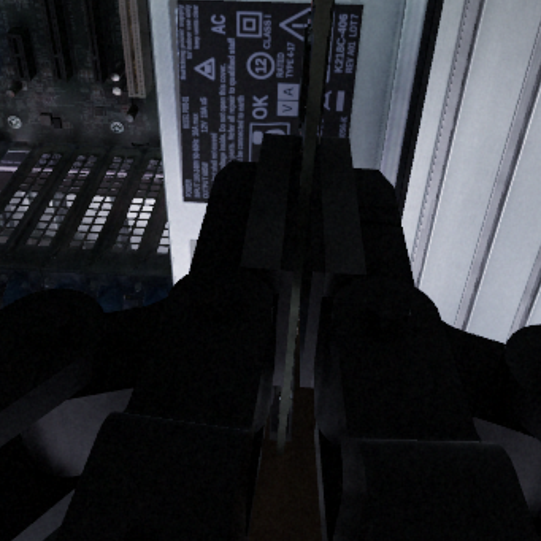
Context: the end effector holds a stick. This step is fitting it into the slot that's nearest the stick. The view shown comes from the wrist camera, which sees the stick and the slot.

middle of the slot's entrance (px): (282, 377)
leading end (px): (282, 396)
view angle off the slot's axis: 40 degrees
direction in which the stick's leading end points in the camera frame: [-0.02, 0.74, 0.67]
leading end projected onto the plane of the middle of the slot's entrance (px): (281, 407)
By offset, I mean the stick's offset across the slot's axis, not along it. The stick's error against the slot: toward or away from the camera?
Toward
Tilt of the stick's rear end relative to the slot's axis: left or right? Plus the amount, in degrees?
1 degree right
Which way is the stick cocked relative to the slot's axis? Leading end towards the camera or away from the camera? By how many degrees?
5 degrees away
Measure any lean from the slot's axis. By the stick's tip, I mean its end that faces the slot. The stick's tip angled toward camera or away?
away
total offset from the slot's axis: 0.9 cm
